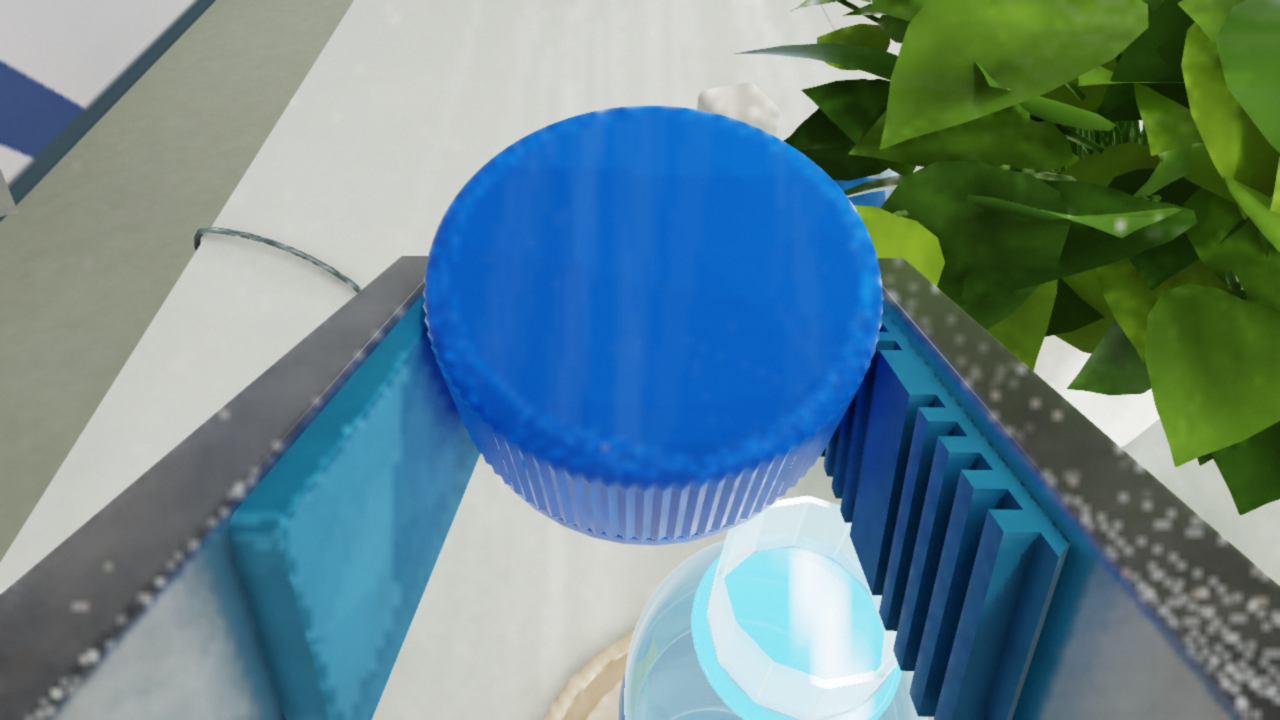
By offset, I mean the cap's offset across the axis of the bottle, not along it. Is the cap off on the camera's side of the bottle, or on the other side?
the camera's side
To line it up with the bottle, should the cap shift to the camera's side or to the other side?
the other side
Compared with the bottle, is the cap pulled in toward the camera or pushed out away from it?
Pulled in
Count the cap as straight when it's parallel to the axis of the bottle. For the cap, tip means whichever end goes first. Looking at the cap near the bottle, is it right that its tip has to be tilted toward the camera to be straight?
Yes
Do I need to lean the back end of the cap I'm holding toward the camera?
No.
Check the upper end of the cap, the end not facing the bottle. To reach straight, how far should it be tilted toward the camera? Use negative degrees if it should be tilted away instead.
-13°
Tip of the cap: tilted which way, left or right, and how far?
4° to the left
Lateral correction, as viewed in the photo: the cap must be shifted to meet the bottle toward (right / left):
Right
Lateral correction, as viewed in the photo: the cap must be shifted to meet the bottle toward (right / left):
Right
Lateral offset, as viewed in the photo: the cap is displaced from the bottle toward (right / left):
Left
